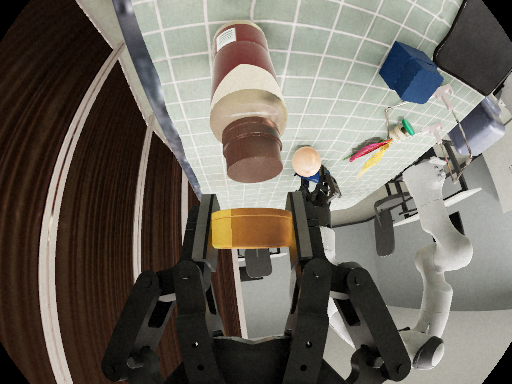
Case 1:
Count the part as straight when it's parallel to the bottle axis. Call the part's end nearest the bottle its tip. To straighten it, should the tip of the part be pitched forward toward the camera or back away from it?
The tip should be pitched back away from the camera.

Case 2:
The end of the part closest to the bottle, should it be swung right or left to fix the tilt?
It should be swung left.

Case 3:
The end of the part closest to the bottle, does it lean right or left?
It leans right.

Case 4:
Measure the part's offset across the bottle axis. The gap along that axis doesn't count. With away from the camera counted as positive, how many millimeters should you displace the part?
11.8 mm

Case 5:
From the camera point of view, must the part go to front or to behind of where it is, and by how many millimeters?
To behind, 11.8 mm

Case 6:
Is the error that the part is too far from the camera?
No

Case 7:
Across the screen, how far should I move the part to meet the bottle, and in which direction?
4.8 mm to the right

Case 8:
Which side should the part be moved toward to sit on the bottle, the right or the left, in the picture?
right

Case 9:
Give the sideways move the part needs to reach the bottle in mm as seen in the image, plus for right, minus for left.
+4.8 mm
